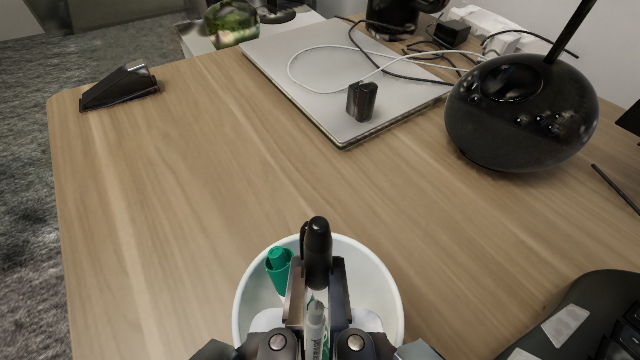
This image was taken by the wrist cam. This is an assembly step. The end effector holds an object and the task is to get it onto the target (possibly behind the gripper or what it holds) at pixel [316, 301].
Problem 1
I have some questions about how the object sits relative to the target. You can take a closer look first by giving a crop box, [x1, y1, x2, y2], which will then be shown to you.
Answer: [260, 220, 360, 320]
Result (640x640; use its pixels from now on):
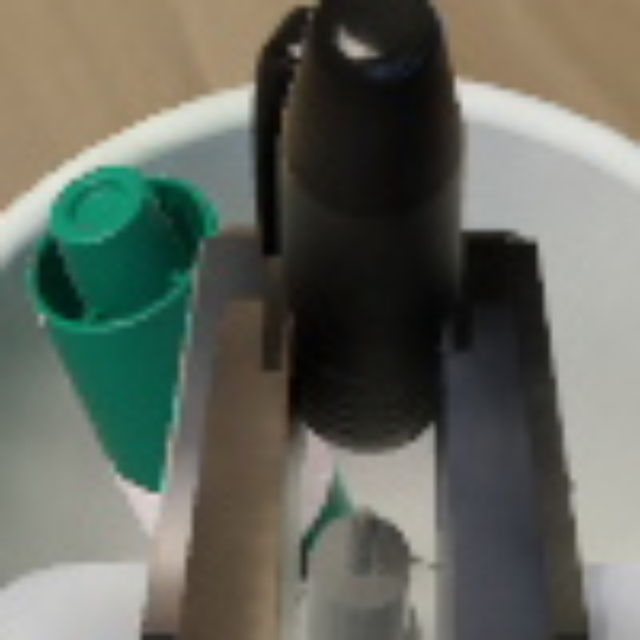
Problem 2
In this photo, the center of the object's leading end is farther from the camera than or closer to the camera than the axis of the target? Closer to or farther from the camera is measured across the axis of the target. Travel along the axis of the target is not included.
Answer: farther
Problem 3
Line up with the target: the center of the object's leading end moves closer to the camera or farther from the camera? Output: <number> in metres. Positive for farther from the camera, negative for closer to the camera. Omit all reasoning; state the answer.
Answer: -0.003
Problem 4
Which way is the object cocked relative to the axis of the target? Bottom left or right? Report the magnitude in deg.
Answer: right, 0.8 deg
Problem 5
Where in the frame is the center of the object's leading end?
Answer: [368, 369]
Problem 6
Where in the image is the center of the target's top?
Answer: [363, 519]
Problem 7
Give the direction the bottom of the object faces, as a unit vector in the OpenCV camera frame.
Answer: [-0.01, 0.63, 0.77]
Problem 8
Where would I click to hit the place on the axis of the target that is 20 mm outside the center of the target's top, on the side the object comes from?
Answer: [367, 439]
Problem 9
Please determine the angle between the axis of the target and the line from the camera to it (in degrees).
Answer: 16.1 deg
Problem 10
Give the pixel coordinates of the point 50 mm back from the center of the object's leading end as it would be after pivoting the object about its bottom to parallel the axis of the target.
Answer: [385, 25]
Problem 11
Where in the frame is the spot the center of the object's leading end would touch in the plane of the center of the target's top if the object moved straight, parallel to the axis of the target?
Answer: [363, 480]
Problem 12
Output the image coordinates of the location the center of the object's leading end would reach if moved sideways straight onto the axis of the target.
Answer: [368, 412]
